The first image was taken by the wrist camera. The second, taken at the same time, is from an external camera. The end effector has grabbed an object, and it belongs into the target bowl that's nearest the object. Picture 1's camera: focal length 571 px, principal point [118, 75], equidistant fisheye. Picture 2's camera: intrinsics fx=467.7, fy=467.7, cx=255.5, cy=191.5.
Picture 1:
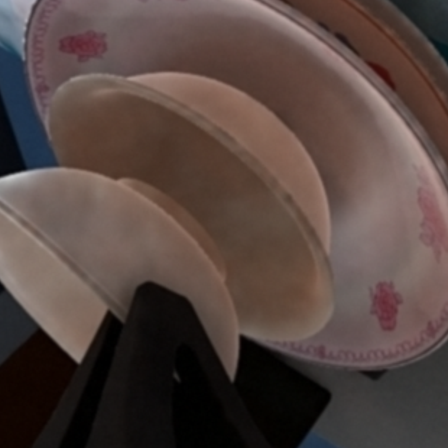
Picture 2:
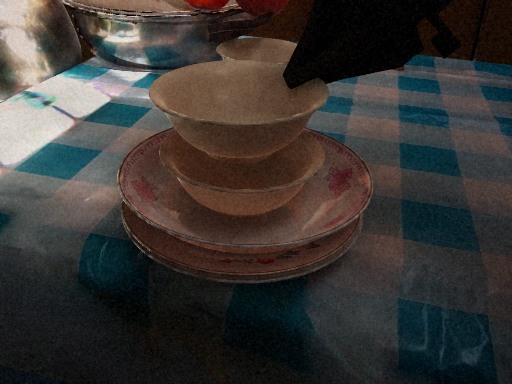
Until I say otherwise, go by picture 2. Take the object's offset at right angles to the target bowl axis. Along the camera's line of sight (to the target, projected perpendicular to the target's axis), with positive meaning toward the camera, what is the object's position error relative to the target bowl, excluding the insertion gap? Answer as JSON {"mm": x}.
{"mm": 3.7}
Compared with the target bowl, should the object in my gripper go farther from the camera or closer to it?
It should go farther from the camera.
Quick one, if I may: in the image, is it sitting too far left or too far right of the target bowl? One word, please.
left
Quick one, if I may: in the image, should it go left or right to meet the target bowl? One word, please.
right
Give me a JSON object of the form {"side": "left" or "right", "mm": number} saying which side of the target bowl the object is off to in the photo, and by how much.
{"side": "left", "mm": 2.6}
